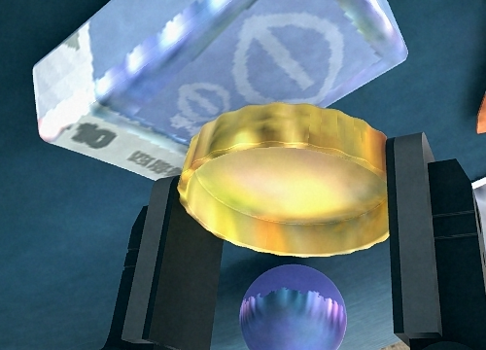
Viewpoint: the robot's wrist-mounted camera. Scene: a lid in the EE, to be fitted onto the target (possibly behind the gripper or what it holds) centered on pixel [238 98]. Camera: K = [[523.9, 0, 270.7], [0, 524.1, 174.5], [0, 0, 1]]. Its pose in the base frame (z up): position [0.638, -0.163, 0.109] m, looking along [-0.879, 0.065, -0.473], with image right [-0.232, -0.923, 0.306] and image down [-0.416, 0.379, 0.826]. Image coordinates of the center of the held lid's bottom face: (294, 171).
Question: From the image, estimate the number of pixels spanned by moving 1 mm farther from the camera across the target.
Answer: 2.7
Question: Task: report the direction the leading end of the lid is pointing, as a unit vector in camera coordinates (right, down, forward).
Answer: [0.11, -0.84, 0.54]
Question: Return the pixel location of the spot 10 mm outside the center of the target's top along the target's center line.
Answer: (251, 133)
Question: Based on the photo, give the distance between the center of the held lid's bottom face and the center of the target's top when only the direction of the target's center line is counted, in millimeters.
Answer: 18.4
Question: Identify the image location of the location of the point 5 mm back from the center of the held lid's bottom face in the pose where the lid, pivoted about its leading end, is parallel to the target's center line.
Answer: (301, 190)
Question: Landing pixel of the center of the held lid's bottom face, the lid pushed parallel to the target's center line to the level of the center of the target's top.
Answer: (268, 107)
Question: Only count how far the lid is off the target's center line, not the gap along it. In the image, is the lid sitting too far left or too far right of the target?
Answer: Right
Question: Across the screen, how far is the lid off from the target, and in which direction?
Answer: 5.7 mm to the right
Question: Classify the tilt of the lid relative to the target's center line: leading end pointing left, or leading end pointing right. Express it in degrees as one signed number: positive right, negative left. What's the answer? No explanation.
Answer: 23
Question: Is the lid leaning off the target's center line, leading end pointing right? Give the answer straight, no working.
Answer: yes
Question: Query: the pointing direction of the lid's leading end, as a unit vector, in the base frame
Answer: [-0.15, -0.38, -0.91]
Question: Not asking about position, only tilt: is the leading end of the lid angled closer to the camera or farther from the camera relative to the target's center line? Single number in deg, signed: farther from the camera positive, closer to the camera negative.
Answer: 8
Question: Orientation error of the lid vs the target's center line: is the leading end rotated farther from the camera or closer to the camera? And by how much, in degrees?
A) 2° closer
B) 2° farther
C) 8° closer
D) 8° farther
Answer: D
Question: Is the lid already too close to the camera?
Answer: No
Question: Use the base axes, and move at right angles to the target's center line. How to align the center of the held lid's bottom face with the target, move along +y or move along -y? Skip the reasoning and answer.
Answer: +y
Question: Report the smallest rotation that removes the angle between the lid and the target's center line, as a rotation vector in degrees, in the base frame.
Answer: [22, -9, 0]
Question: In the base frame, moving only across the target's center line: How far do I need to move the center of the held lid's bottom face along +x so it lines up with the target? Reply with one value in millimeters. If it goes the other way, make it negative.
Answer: 7.9
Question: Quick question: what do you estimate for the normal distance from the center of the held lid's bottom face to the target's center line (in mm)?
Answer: 9.5
